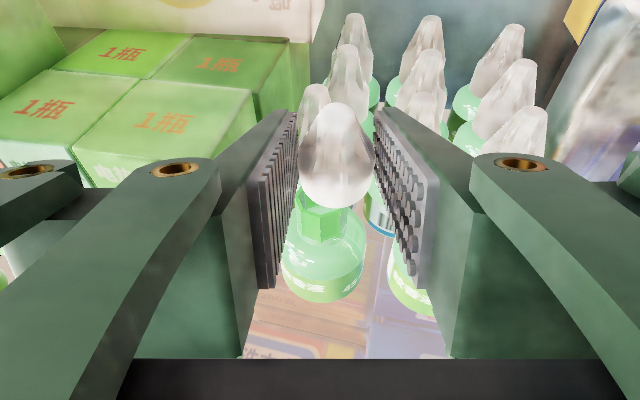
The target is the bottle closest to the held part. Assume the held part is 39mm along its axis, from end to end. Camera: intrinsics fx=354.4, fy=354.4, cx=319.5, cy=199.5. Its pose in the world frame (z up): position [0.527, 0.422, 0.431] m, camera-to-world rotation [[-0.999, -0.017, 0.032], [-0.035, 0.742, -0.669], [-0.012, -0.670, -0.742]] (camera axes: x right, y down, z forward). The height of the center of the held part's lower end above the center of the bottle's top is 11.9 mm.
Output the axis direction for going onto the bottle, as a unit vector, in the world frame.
[0.00, 0.00, -1.00]
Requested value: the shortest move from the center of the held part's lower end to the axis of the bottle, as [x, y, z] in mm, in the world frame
[5.4, 0.7, 0.0]
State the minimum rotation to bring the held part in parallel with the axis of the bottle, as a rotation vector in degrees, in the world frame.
[23, -1, 0]
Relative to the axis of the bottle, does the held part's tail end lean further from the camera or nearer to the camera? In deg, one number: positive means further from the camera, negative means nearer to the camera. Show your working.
If it were straight, the held part would be seen about 46° from end-on
It's seen about 23° from end-on
Its tail end leans 46 - 23 = 23° nearer to the camera, so its leading end points further from the camera
So: -23
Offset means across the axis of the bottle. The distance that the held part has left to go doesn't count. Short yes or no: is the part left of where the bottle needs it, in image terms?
No
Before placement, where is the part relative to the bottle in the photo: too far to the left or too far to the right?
It's too far to the right.
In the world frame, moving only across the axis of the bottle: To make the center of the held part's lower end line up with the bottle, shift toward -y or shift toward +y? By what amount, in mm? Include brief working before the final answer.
Move to the right ≈ -5.4 mm, along [-1.00, -0.01, 0.00]
Move further from the camera ≈ -0.6 mm, along [0.01, -1.00, 0.00]
y: -5.4 × -0.01 + -0.6 × -1.0 = 0.7 mm
So: +y, 0.7 mm
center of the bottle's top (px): (321, 196)
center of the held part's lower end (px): (335, 174)
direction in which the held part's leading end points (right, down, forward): [0.04, 0.33, 0.94]
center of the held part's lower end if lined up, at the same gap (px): (321, 175)
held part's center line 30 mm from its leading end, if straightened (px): (337, 104)
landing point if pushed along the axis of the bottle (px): (335, 195)
